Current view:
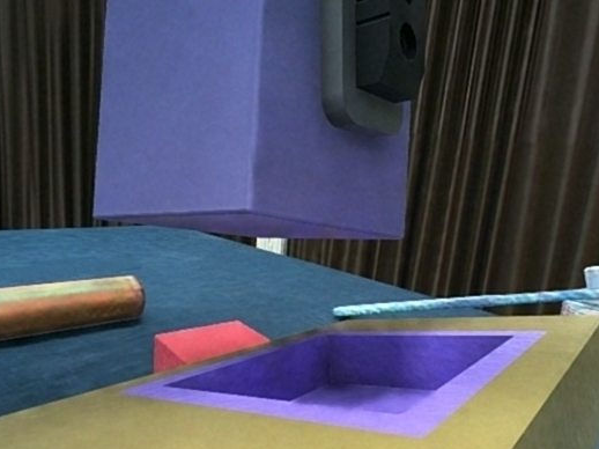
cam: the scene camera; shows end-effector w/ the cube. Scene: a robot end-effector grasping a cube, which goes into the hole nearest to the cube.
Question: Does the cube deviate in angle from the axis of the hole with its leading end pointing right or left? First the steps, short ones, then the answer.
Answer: Leading end at (256, 229)
50 mm back along its center line: (269, 14)
If it were straight, that would be at (233, 15)
The difference has a component of 35.3 px right
At about 4.36 px/mm, that's 35.3 / 4.36 = 8.1 mm
Its tail end leans asin(8.1 / 50) = 9° that way, so its leading end points left
So: Left
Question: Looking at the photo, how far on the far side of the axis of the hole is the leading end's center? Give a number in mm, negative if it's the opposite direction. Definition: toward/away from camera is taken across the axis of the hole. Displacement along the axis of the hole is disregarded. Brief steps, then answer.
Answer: Leading end at (256, 229), hole at (349, 359)
Gap along the axis ≈ 29.0 mm
Pushed straight in, it lands at (269, 355)
Its miss has a component of 13.4 px to the far side
Scale that way ≈ 0.89 px/mm
Offset = 13.4 / 0.89 = 15.1 mm
So: 15.1
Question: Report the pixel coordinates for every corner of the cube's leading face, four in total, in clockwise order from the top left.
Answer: (91, 218), (249, 213), (404, 239), (259, 238)
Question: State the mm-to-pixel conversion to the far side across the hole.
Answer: 1.1
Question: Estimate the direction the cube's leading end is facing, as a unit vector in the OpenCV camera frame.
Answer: [-0.06, 1.00, -0.02]
